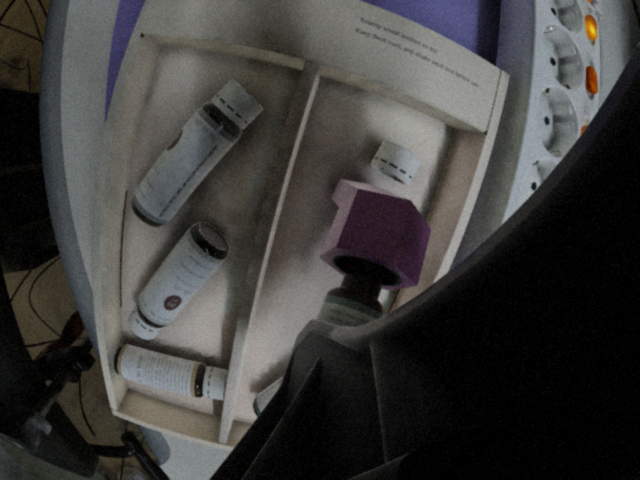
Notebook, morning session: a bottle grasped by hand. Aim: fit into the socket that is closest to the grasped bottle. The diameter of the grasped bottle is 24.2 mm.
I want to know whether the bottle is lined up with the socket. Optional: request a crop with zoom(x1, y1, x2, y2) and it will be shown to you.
zoom(320, 230, 430, 340)
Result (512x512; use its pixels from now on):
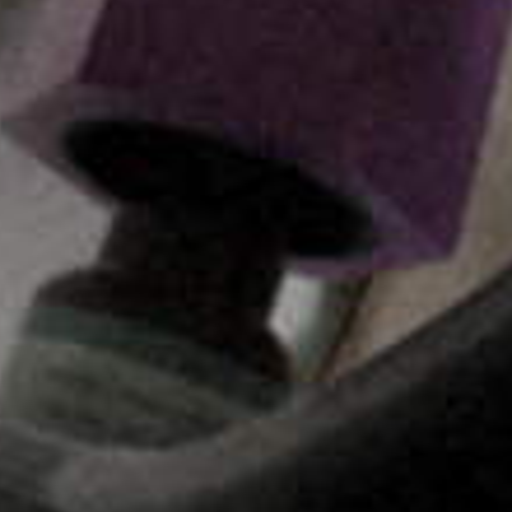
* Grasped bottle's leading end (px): (198, 243)
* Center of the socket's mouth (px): (217, 195)
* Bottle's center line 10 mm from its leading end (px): (159, 350)
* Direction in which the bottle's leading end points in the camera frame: [0.36, -0.87, 0.34]
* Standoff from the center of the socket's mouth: 2.9 mm
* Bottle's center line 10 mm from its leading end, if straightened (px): (161, 351)
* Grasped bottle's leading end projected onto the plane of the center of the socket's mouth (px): (209, 213)
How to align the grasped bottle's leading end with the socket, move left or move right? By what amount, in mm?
0.2 mm right
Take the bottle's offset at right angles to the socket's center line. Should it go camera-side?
Yes.
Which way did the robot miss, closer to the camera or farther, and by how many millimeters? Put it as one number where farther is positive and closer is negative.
+5.8 mm
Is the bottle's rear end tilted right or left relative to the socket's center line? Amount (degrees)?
1° left
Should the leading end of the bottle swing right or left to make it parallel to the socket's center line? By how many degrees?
1° left
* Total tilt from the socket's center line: 1°
